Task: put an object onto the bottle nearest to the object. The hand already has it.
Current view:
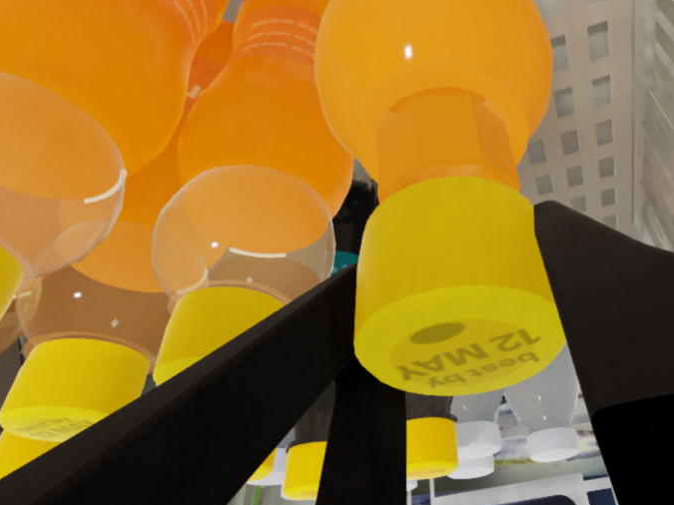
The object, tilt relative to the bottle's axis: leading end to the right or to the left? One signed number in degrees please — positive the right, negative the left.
+1

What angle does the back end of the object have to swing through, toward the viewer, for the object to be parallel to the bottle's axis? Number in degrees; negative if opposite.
-3

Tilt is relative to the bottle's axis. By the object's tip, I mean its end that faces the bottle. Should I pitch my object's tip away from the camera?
No.

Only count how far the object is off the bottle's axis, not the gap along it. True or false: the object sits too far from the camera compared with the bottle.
True

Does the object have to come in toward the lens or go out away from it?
in
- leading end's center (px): (453, 242)
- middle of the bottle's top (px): (449, 209)
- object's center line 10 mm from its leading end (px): (458, 297)

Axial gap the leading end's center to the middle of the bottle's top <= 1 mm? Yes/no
no
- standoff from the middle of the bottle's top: 5 mm
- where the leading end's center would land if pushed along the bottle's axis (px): (450, 220)
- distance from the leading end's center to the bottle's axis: 3 mm
